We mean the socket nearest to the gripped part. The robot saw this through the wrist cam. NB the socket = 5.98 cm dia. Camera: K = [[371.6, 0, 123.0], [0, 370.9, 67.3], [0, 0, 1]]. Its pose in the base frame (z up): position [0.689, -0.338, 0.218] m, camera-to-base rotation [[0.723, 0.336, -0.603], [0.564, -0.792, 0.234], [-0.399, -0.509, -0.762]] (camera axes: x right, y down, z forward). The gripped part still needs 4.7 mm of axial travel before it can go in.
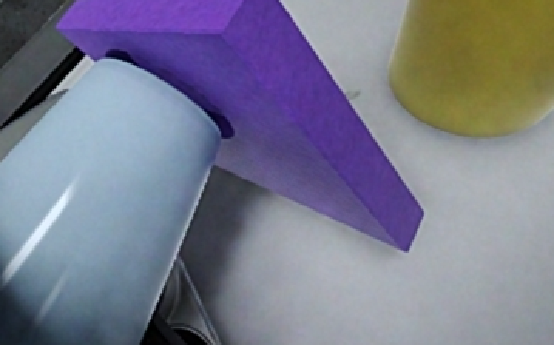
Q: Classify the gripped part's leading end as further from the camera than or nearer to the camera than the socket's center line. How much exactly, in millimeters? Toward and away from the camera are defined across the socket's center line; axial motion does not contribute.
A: Hard to tell from this view: probably between 12.0 mm nearer and 1.0 mm nearer. I'd look again from closer, or from another side.
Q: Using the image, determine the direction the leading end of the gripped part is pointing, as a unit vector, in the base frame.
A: [-0.01, 1.00, -0.01]
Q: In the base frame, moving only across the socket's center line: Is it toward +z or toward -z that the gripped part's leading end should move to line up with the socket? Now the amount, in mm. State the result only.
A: 6.7 mm -z
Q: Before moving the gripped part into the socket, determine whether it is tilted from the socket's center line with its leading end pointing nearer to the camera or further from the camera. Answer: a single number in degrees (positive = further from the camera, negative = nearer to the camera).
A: 1.0
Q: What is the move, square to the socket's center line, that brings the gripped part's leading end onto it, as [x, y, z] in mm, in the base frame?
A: [-2.1, 0.0, -6.7]
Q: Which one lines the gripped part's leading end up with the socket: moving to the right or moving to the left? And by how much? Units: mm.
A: 1.6 mm right
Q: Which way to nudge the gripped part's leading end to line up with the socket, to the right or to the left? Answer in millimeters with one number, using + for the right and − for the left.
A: 1.6
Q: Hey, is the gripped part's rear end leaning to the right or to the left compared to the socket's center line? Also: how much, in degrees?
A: 0.3° right
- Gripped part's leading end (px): [158, 99]
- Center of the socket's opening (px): [166, 95]
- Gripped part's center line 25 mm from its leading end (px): [122, 155]
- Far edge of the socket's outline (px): [157, 107]
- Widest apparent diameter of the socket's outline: 152 px
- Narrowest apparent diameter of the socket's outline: 36 px
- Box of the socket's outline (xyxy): [105, 49, 234, 138]
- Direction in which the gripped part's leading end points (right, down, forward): [0.56, -0.79, 0.25]
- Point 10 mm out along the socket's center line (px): [152, 116]
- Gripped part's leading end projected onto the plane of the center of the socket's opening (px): [165, 89]
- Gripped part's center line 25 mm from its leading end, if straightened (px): [121, 154]
